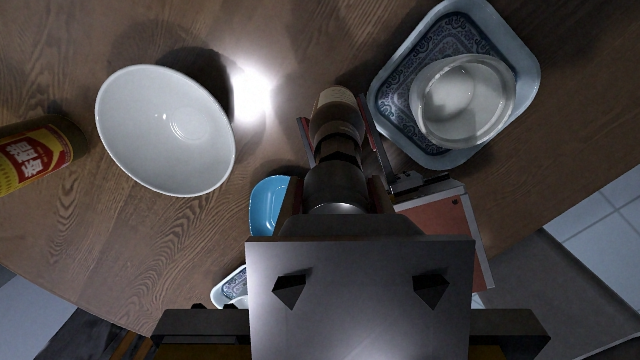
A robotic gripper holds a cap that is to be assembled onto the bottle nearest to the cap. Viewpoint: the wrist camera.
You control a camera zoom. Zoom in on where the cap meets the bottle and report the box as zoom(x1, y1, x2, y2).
zoom(260, 120, 380, 240)
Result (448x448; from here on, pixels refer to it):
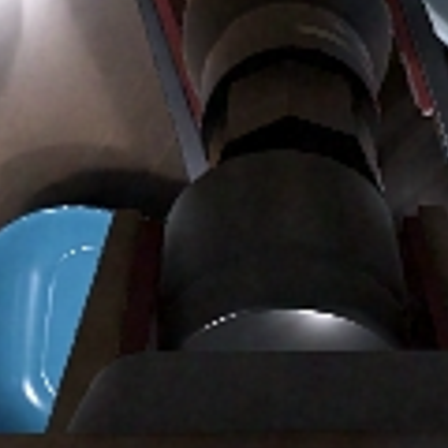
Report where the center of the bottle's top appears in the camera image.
[292, 198]
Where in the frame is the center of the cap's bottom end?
[278, 244]
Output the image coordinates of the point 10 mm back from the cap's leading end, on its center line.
[281, 295]
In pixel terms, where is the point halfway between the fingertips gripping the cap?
[278, 280]
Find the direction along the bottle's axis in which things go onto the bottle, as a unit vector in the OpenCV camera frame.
[0.04, -0.47, 0.88]
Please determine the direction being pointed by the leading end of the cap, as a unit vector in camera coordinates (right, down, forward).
[0.01, -0.63, 0.78]
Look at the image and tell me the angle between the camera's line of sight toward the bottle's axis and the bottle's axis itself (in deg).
27
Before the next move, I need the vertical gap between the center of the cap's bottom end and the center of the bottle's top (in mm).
10.0
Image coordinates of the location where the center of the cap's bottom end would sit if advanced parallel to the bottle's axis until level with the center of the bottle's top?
[277, 210]
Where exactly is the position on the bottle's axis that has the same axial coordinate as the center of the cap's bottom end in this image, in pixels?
[294, 231]
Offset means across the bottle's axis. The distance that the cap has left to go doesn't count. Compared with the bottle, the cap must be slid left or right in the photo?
Right
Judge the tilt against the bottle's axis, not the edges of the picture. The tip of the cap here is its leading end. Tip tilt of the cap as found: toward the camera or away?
As found, the tip is tilted 11° toward the camera.
